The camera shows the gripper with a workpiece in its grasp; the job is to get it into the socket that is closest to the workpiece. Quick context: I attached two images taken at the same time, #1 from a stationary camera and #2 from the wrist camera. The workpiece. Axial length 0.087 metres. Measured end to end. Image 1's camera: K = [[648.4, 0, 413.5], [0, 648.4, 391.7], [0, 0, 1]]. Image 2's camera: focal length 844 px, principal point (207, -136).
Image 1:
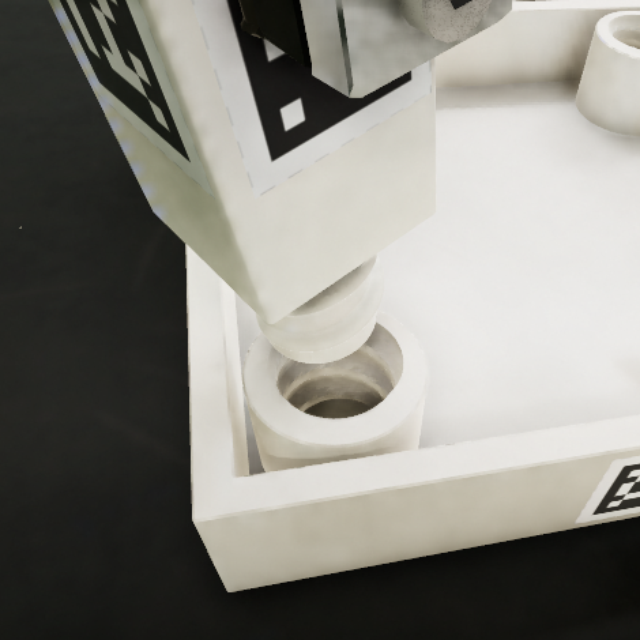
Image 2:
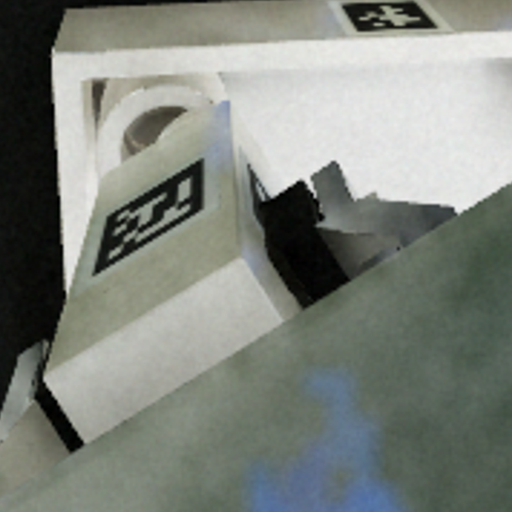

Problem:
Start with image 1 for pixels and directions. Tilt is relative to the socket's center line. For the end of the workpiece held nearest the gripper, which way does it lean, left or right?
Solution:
left
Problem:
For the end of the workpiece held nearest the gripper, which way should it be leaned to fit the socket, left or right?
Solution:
right
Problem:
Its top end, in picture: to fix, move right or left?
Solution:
right
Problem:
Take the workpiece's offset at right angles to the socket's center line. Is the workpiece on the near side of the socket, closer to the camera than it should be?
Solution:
No
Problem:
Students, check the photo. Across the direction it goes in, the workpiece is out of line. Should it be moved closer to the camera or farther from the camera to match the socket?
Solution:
Closer
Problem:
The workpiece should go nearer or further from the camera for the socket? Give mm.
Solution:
Nearer, 8 mm.
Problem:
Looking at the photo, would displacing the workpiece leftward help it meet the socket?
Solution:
No
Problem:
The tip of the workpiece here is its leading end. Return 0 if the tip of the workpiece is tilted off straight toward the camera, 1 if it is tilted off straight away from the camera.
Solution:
1
